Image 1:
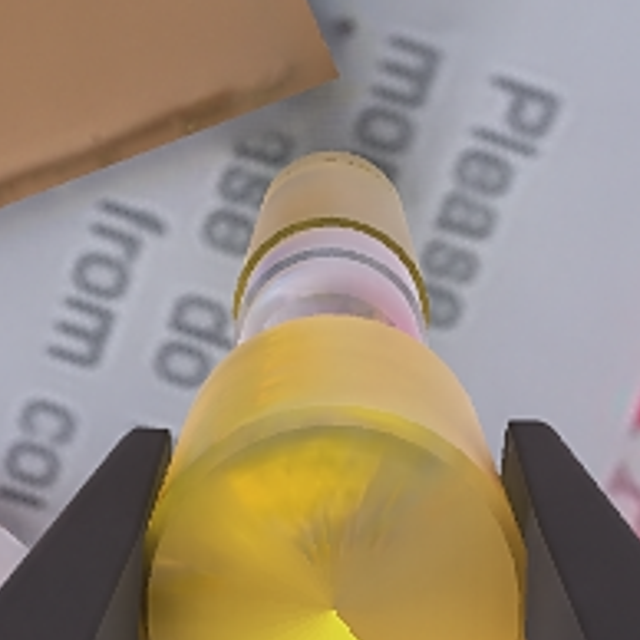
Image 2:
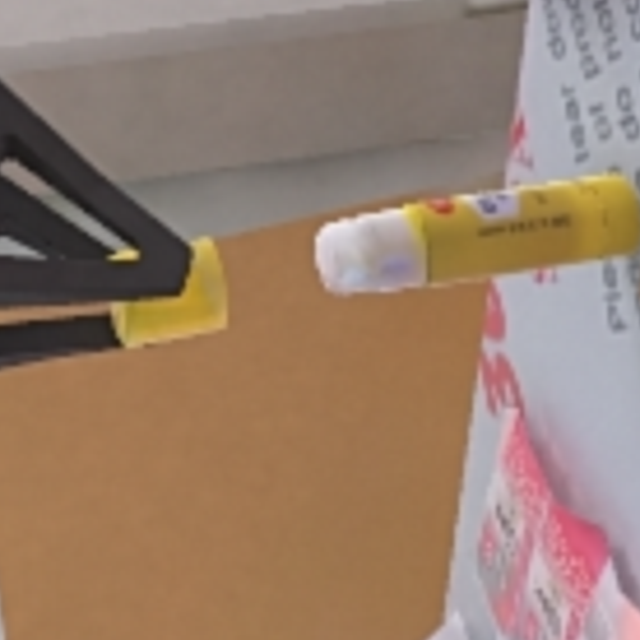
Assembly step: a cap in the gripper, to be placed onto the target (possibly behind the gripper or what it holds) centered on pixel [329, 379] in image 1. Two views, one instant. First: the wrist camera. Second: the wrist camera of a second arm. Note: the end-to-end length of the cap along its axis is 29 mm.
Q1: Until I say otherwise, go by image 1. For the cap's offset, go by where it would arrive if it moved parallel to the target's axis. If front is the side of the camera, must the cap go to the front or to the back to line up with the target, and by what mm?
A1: To the back, 1.5 mm.
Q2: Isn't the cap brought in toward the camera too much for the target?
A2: Yes
